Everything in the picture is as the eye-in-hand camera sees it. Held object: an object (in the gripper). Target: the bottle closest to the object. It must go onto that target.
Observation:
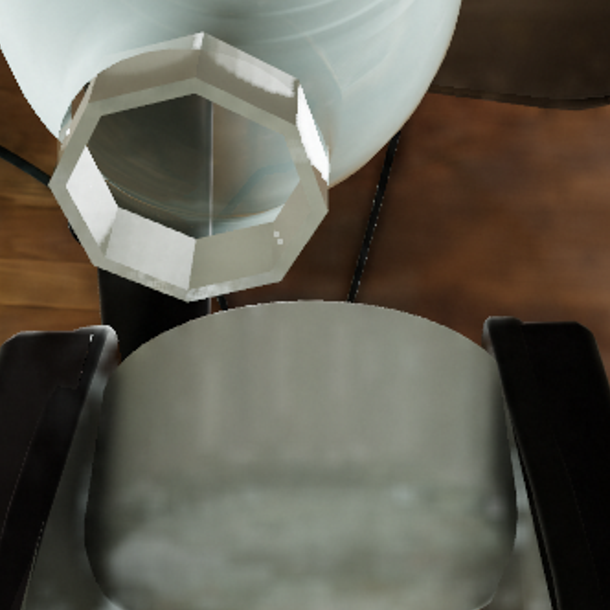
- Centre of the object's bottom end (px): (313, 421)
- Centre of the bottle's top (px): (191, 199)
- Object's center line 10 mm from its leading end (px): (312, 550)
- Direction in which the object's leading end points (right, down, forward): [-0.07, -0.80, 0.60]
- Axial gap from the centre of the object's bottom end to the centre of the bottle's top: 28.2 mm
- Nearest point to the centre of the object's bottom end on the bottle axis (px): (157, 428)
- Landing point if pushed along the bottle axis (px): (313, 196)
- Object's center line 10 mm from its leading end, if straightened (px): (312, 533)
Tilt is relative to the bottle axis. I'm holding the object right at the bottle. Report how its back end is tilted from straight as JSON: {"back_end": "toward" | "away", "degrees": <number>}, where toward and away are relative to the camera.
{"back_end": "away", "degrees": 12}
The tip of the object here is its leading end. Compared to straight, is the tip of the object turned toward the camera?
Yes
